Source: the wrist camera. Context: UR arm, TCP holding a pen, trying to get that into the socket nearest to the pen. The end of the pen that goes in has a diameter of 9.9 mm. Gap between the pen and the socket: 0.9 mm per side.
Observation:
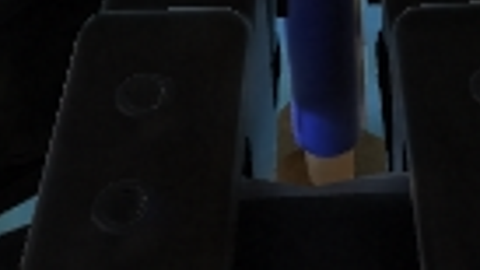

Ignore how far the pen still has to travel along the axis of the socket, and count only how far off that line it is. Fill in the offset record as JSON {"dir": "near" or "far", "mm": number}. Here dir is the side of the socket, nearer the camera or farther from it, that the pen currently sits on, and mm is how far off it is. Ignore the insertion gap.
{"dir": "near", "mm": 2}
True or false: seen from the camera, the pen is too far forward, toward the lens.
True
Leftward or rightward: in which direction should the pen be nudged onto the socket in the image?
Leftward
